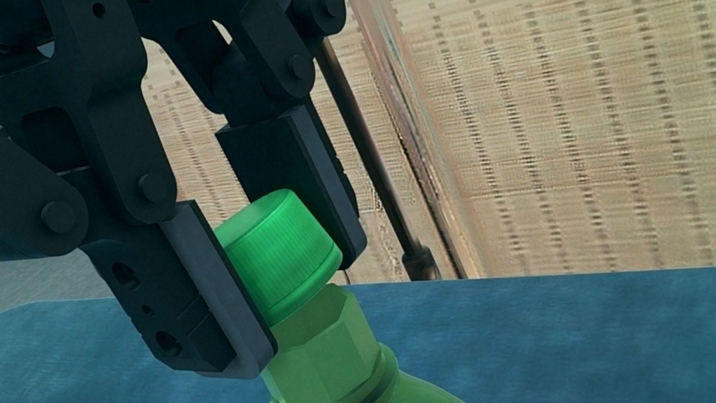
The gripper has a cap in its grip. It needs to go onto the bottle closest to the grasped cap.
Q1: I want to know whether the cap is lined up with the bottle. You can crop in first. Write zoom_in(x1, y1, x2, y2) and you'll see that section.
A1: zoom_in(220, 183, 440, 403)
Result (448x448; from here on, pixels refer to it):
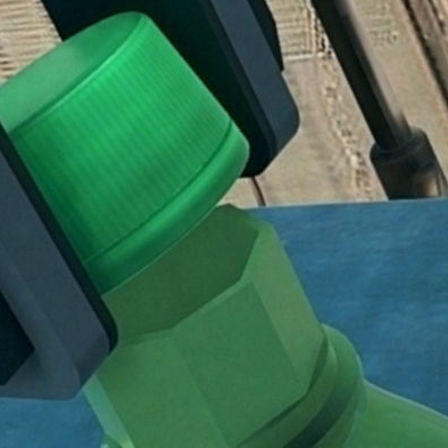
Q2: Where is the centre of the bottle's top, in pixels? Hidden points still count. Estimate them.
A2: [160, 275]
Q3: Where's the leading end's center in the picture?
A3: [130, 230]
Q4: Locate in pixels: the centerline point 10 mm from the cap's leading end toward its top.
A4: [74, 154]
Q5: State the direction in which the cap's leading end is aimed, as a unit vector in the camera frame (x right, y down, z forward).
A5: [0.56, 0.80, 0.22]
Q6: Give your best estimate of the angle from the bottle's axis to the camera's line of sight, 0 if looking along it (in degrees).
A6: 63
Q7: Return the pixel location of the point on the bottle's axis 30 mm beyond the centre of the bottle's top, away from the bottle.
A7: [36, 28]
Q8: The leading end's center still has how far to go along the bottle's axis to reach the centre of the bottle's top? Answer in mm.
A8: 4.2 mm
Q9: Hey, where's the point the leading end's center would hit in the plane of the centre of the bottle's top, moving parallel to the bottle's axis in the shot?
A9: [146, 262]
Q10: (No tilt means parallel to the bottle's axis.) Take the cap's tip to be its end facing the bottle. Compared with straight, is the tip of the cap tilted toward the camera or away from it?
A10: The tip is tilted 10° toward the camera.
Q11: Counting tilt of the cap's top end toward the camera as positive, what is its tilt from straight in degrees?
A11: -10°
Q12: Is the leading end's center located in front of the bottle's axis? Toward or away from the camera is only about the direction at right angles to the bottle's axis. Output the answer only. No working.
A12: no
